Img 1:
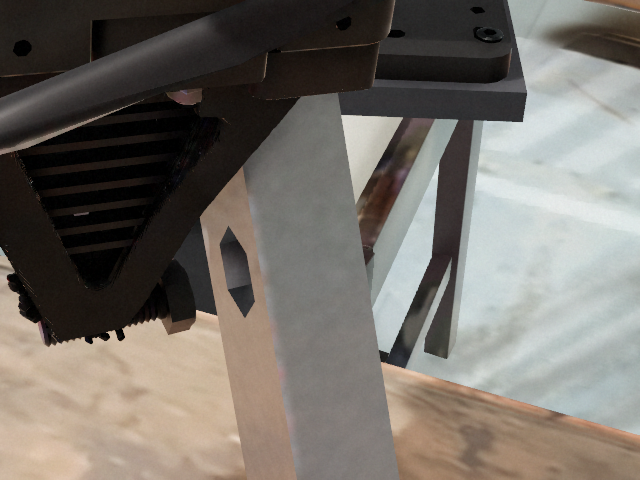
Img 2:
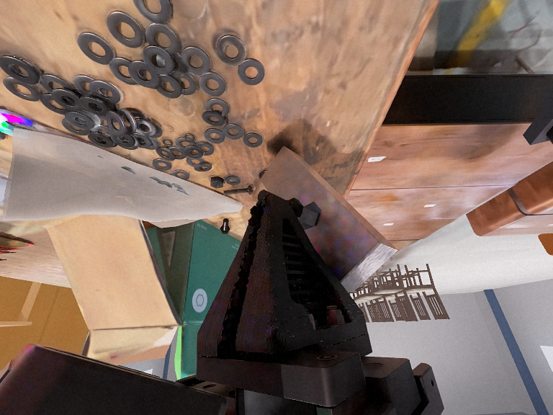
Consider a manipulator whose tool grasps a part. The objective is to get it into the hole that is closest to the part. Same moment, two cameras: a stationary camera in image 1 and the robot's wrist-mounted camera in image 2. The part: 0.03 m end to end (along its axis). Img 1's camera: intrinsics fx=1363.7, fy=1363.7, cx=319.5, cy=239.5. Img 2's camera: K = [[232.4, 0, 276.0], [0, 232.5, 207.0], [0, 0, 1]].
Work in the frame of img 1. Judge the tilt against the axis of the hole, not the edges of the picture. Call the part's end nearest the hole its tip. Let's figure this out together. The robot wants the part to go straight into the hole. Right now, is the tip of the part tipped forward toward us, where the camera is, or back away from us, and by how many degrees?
Forward toward us, 2 degrees.
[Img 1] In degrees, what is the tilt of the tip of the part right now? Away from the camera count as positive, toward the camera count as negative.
-2°
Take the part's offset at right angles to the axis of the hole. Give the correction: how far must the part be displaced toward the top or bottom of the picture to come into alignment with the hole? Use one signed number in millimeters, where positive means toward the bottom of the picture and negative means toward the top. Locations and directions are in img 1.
-1.9 mm
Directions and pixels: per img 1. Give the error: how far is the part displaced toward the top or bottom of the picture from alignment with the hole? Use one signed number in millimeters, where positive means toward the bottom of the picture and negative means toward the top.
+1.9 mm
